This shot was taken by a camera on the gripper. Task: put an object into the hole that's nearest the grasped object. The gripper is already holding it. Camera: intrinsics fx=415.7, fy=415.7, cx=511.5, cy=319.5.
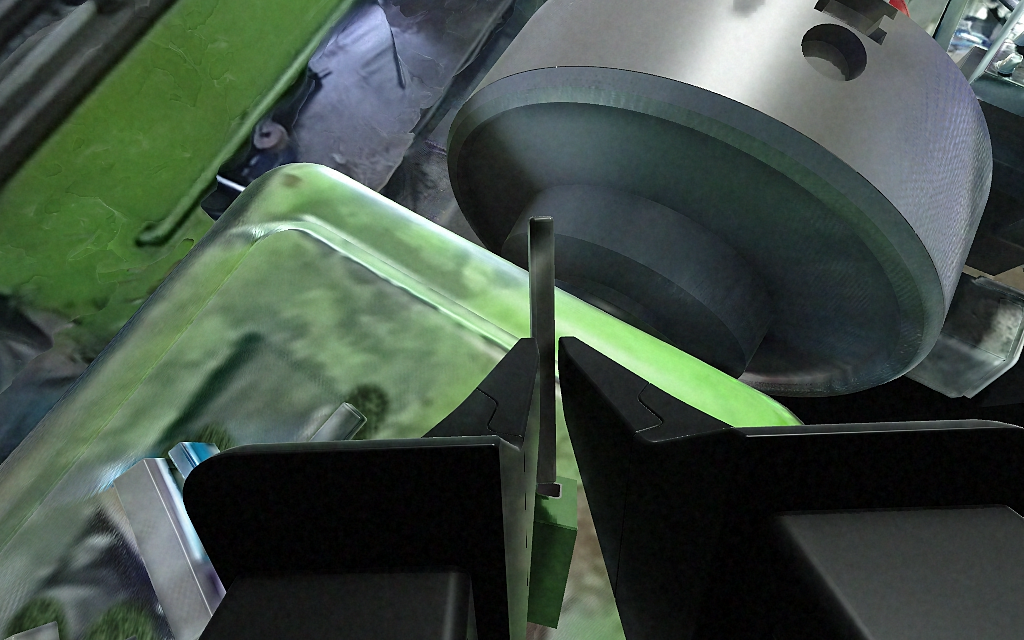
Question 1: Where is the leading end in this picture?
[545, 478]

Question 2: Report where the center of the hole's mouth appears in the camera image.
[548, 488]

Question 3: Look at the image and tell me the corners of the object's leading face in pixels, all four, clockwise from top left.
[533, 473], [553, 472], [557, 484], [536, 486]

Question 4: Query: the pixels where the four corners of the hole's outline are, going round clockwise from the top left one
[538, 480], [560, 484], [559, 498], [536, 493]

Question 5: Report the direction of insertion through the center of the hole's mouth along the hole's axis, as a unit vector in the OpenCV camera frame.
[-0.14, 0.96, 0.23]

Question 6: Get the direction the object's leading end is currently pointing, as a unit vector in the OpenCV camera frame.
[0.03, 0.97, 0.24]

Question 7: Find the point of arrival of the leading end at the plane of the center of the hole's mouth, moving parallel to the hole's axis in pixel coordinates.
[542, 495]

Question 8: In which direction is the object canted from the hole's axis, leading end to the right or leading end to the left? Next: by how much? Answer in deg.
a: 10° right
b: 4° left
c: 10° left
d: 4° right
a

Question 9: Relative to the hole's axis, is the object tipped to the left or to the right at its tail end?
Left

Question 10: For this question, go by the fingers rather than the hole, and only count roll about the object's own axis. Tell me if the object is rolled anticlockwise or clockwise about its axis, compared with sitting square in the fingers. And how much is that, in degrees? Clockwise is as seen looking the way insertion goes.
Anticlockwise, 3°

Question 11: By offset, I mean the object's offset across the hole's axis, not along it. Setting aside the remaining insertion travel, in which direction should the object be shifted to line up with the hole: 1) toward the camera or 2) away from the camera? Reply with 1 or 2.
2

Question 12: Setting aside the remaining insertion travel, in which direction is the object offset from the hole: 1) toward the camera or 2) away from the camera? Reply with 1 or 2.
1

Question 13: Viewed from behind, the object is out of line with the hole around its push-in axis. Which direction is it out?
Counterclockwise

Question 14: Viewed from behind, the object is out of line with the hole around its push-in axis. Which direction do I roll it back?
Clockwise

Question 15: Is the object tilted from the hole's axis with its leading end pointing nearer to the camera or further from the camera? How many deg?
Further, 2°

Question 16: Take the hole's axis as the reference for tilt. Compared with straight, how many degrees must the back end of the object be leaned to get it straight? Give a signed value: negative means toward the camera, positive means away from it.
+2°

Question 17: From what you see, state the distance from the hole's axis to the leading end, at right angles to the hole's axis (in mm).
4.1 mm
